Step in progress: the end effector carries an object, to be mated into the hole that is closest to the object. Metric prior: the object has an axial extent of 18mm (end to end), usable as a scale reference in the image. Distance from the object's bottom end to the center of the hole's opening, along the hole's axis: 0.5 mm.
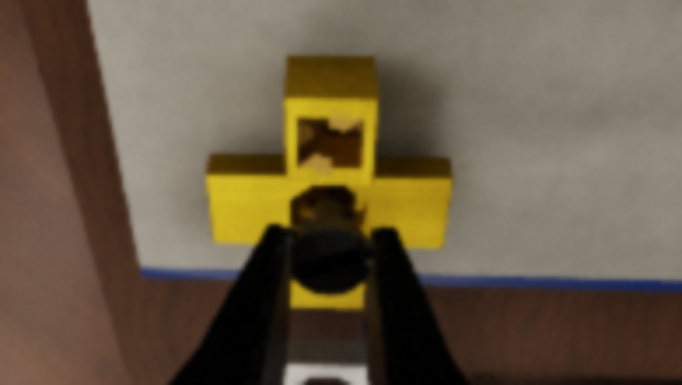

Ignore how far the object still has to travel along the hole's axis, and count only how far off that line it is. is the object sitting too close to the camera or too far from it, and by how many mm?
too close to the camera, 1.9 mm

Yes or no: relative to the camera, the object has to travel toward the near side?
No

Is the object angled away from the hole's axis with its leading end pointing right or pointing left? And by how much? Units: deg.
1 degree left

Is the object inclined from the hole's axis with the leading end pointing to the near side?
no

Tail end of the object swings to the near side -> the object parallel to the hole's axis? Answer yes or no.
no

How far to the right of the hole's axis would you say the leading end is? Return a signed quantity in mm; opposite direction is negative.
0.0
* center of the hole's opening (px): [327, 212]
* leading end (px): [327, 207]
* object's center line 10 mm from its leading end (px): [328, 236]
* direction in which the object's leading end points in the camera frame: [0.05, -0.37, 0.93]
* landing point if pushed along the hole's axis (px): [327, 206]
